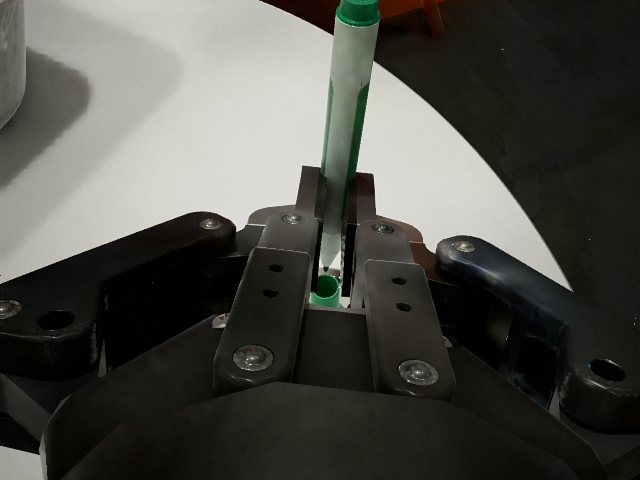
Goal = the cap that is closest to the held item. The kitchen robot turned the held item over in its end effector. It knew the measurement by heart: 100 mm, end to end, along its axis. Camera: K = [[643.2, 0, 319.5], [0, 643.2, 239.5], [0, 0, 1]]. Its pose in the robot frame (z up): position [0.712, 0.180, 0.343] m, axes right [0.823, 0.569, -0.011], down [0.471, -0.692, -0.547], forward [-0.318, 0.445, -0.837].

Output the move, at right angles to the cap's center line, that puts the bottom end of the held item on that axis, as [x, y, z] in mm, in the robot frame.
[-1.5, 1.8, 0.0]

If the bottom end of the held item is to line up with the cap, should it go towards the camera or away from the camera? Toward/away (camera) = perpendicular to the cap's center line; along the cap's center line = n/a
Away

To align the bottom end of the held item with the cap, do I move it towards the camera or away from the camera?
Away

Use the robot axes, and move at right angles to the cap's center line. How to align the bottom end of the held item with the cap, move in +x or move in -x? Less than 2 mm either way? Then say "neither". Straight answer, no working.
neither

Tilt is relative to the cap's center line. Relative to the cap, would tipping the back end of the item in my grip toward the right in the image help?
No

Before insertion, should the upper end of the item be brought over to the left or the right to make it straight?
left

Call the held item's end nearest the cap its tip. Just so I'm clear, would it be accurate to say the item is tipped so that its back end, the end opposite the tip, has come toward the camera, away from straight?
No

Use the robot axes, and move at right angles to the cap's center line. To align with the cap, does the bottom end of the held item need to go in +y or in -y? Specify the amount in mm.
+y, 2 mm
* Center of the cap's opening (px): (324, 286)
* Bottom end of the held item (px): (325, 272)
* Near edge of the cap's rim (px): (324, 297)
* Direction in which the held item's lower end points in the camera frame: [-0.07, 0.67, 0.74]
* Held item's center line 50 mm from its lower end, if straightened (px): (324, 181)
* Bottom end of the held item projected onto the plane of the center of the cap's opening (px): (325, 292)
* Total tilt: 10°
